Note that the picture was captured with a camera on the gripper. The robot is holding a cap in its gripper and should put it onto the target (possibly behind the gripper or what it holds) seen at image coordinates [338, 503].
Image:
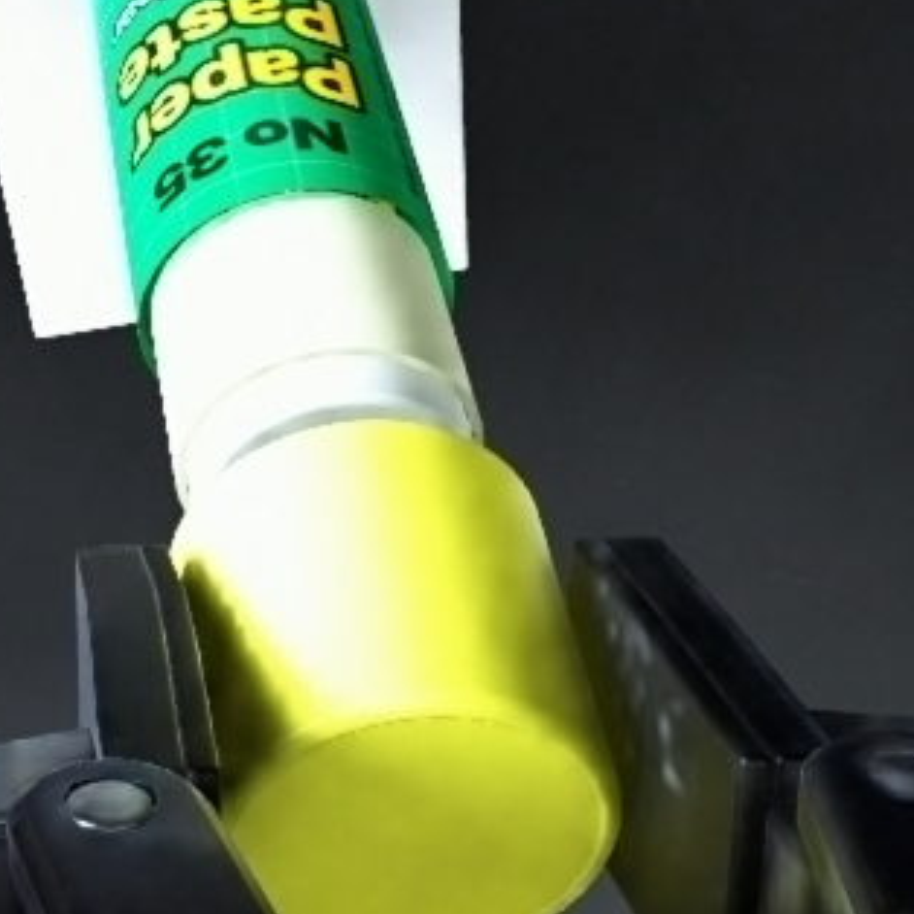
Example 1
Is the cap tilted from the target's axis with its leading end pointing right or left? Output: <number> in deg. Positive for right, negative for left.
1

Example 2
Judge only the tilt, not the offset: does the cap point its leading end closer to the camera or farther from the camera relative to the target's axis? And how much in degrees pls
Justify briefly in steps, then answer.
Leading end at (353, 560)
20 mm back along its center line: (393, 748)
If it were straight, that would be at (399, 759)
The difference has a component of 11.3 px closer to the camera
At about 8.01 px/mm, that's 11.3 / 8.01 = 1.4 mm
Its back end leans asin(1.4 / 20) = 4° that way, so its leading end points farther from the camera
=> farther, 4°

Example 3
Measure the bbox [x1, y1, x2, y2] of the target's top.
[193, 397, 483, 600]

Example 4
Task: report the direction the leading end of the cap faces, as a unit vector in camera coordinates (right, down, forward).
[-0.04, -0.63, 0.77]

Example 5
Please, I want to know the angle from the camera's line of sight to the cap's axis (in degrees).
45°

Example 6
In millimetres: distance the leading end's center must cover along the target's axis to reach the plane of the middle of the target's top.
9.2 mm

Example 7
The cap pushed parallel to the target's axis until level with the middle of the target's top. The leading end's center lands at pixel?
(335, 479)

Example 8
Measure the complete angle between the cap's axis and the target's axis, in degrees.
4°
